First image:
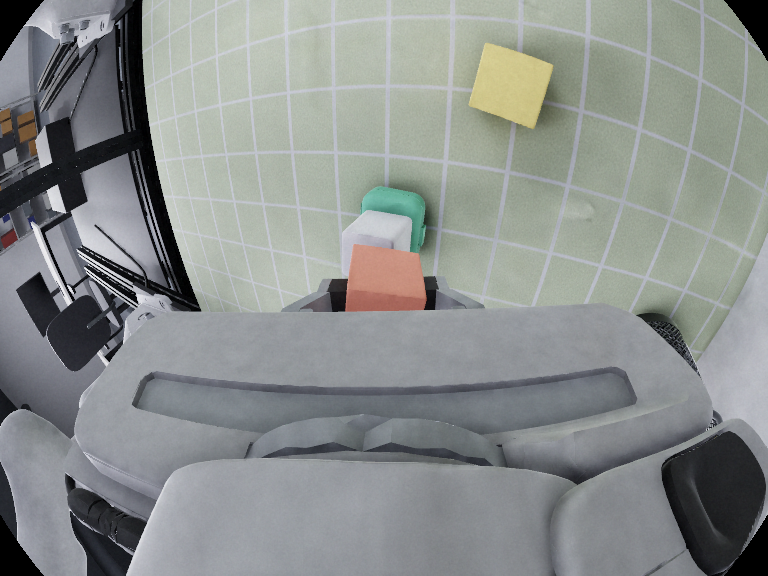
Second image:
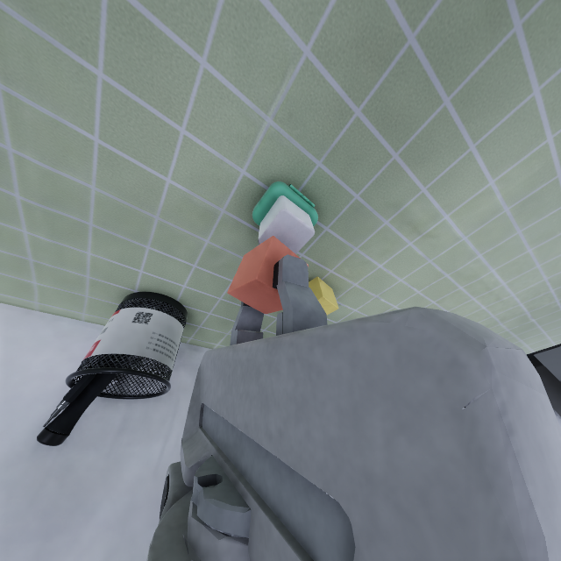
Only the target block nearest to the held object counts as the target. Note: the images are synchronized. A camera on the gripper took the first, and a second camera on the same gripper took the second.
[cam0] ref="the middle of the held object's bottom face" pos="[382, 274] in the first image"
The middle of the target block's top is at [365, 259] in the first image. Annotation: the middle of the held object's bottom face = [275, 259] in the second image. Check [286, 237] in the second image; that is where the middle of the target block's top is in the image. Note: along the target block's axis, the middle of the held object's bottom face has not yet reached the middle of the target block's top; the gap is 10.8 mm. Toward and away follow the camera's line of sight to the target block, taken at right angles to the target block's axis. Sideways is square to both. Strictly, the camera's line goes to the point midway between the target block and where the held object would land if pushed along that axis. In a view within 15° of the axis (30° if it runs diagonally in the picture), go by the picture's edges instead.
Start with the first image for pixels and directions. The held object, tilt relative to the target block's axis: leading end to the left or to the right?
left
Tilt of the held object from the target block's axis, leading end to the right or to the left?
left
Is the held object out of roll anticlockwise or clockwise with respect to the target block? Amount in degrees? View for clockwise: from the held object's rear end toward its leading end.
7.5° clockwise
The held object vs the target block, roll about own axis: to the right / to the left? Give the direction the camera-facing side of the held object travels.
right
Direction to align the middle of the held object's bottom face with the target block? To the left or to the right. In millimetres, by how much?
12.5 mm left
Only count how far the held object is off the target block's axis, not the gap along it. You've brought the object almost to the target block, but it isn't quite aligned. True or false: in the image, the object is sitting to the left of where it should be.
False
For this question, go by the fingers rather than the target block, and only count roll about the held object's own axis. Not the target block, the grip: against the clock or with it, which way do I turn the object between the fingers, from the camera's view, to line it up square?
against
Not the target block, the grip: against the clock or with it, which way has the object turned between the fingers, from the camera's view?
with
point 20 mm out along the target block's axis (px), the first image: [350, 276]
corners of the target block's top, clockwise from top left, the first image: [339, 229], [393, 240], [391, 288], [341, 276]
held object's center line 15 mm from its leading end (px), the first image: [381, 293]
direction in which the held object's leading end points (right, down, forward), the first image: [0.02, -0.66, 0.75]
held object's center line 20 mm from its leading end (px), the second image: [268, 282]
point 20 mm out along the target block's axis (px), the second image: [289, 254]
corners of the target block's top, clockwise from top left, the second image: [282, 207], [318, 232], [289, 261], [255, 243]
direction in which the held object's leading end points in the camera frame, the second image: [0.23, -0.83, 0.52]
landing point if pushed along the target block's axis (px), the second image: [275, 250]
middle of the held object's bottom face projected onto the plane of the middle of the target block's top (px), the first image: [389, 265]
